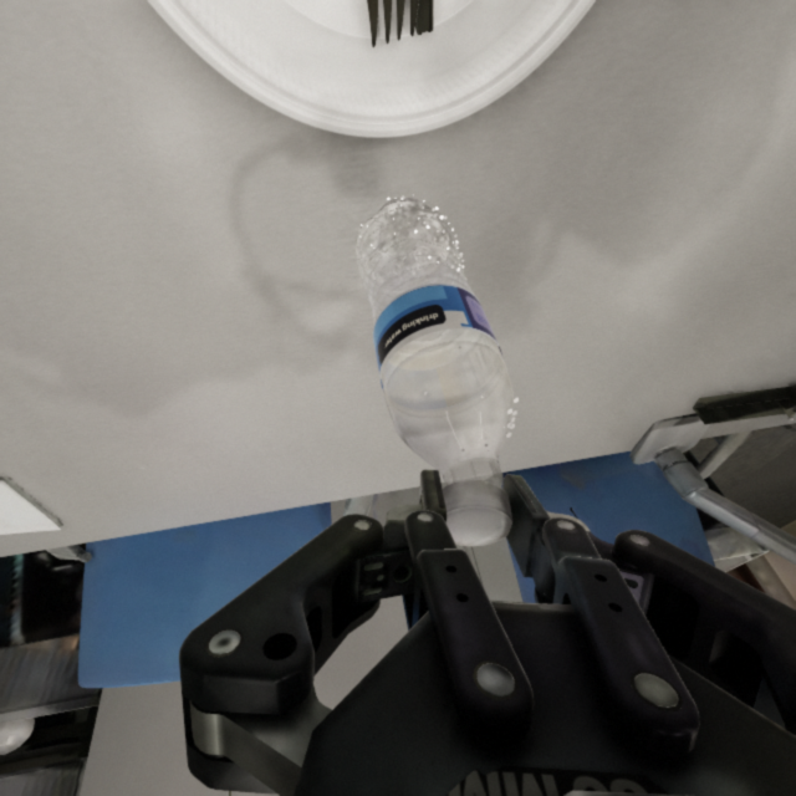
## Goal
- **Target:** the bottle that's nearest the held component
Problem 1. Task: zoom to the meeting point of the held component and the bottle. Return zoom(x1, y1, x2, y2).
zoom(380, 410, 520, 550)
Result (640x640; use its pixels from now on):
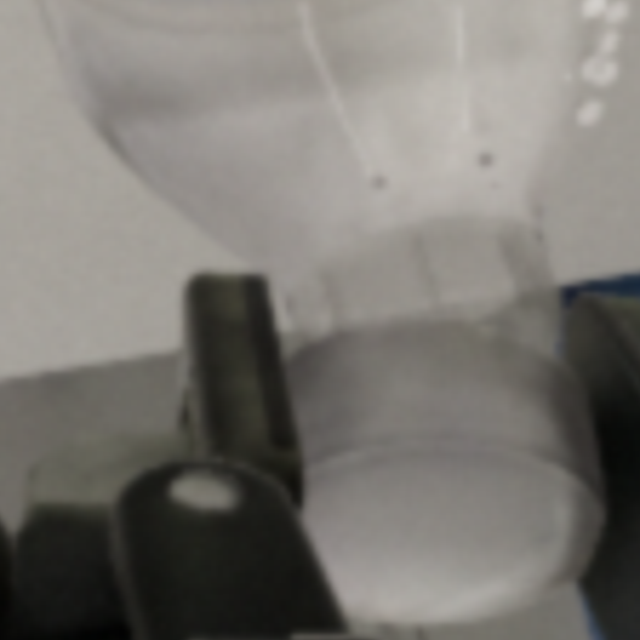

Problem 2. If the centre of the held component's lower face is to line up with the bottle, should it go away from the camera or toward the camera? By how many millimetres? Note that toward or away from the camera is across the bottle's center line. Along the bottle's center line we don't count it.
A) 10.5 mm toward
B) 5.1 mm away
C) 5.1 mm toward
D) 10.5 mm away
B

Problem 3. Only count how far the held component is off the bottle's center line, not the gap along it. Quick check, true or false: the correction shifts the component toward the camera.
False

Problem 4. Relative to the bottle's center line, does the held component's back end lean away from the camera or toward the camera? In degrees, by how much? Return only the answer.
toward, 12.3°

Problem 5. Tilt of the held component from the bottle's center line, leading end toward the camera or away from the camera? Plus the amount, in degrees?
away, 12.3°

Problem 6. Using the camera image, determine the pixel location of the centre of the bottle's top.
[443, 370]

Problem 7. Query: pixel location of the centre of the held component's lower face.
[413, 415]

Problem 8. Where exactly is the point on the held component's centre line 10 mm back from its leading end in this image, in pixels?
[424, 520]

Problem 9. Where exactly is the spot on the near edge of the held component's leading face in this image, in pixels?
[388, 315]

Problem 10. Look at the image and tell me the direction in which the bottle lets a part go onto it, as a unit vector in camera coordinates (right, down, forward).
[-0.16, -0.78, 0.60]

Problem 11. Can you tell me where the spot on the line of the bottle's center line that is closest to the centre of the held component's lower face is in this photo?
[459, 426]

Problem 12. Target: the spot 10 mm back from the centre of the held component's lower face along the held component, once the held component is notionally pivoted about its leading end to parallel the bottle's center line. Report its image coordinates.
[445, 527]

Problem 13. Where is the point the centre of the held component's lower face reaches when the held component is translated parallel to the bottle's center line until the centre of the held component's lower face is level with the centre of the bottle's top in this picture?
[397, 359]
